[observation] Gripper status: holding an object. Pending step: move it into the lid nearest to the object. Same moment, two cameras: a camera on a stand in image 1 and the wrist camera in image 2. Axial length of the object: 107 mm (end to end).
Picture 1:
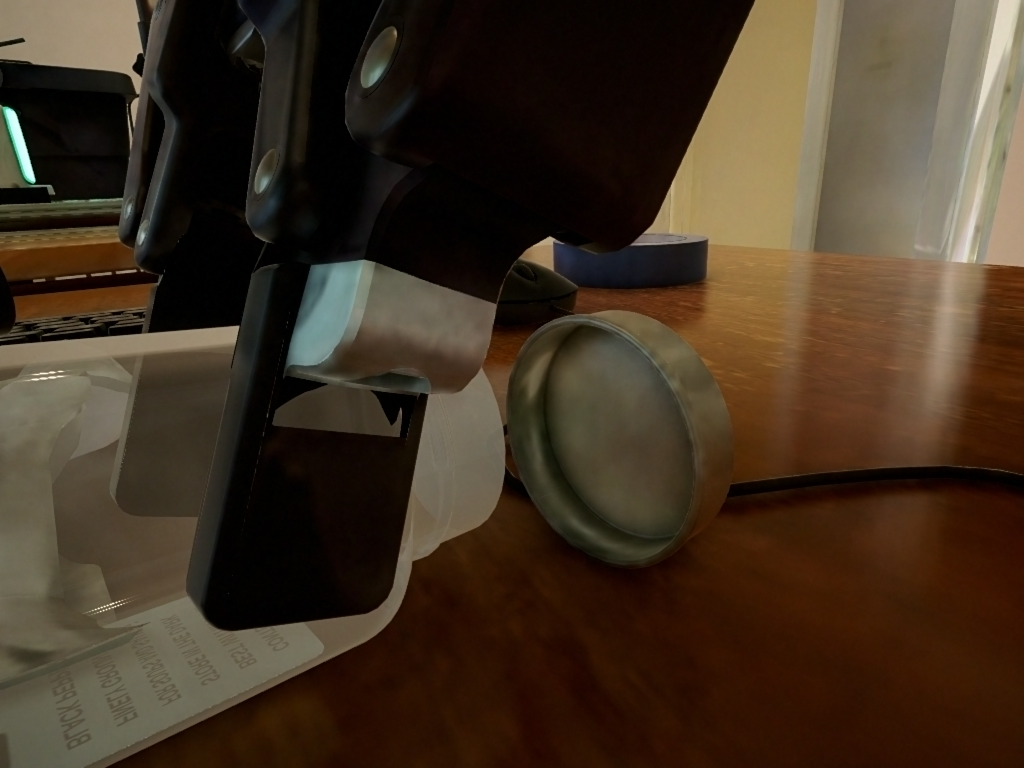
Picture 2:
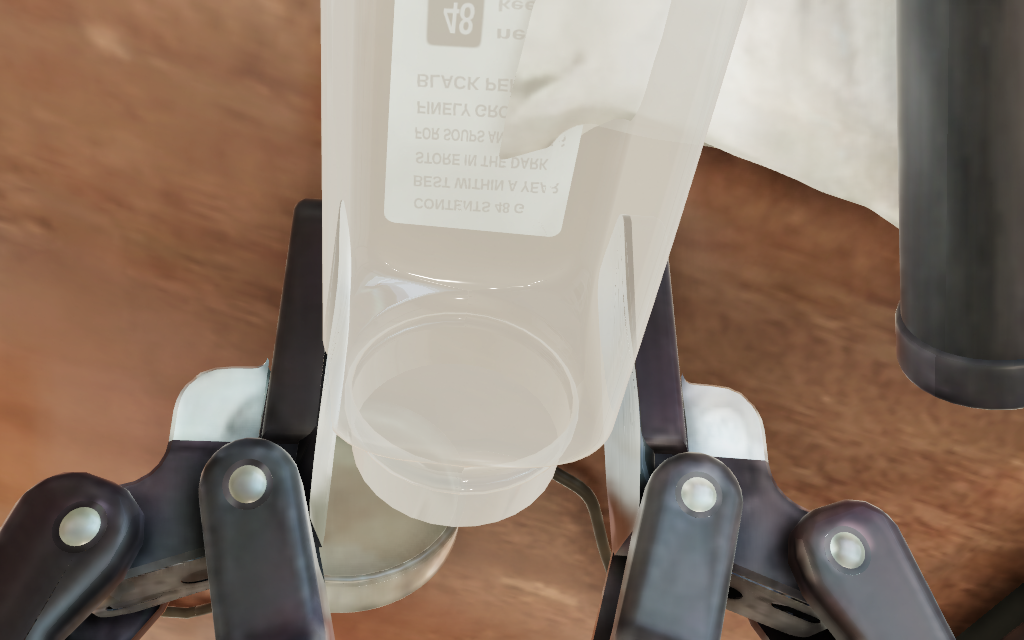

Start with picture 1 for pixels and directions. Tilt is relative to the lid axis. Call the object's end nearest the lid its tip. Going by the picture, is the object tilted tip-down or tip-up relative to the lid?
tip-down
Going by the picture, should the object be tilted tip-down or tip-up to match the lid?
tip-up
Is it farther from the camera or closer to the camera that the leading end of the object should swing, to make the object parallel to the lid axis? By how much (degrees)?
2.3 degrees closer
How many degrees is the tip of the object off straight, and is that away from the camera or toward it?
2.3°, away from the camera
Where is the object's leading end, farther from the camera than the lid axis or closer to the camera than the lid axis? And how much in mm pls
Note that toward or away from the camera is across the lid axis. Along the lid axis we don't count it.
16 mm farther
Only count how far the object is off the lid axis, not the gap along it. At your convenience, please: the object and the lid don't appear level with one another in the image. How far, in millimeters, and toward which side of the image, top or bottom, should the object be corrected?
Toward the bottom, 11 mm
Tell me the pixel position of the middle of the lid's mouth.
[587, 444]
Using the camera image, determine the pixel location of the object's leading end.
[442, 430]
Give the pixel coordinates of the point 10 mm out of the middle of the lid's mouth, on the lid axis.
[545, 461]
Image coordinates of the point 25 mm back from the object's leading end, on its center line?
[304, 464]
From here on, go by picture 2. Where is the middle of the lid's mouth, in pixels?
[347, 480]
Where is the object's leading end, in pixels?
[456, 440]
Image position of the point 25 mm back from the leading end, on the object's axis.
[471, 338]
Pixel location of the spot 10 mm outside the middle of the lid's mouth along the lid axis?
[349, 444]
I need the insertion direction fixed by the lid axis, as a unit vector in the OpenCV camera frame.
[-0.14, 0.77, 0.62]
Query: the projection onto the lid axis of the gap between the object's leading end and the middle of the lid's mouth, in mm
17
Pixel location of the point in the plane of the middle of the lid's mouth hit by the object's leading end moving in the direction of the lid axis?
[446, 504]
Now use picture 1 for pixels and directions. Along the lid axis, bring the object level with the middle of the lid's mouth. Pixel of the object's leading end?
[516, 406]
